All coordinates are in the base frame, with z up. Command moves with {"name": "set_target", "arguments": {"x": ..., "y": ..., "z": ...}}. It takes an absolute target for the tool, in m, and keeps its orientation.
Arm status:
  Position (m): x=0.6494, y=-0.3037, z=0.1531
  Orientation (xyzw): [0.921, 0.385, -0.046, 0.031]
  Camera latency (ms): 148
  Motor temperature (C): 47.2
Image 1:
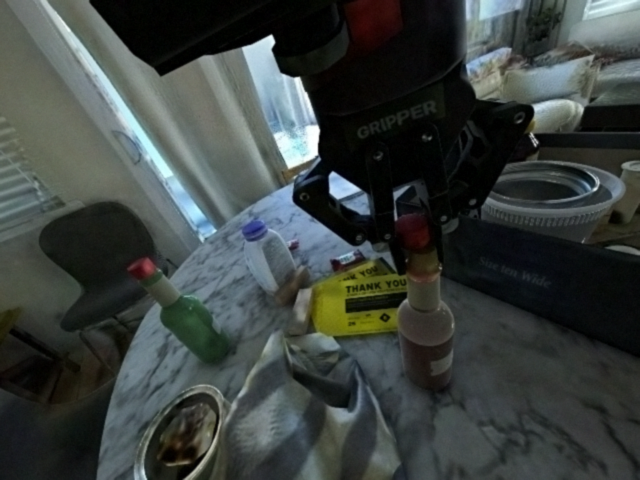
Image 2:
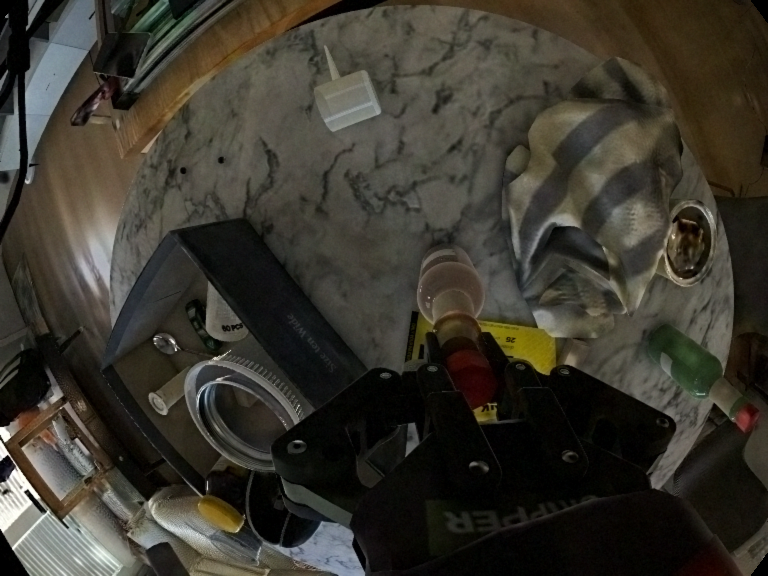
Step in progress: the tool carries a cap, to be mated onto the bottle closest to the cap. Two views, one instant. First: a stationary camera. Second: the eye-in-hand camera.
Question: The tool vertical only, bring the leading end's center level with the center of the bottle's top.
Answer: {"name": "set_target", "arguments": {"x": 0.6494, "y": -0.3037, "z": 0.1514}}
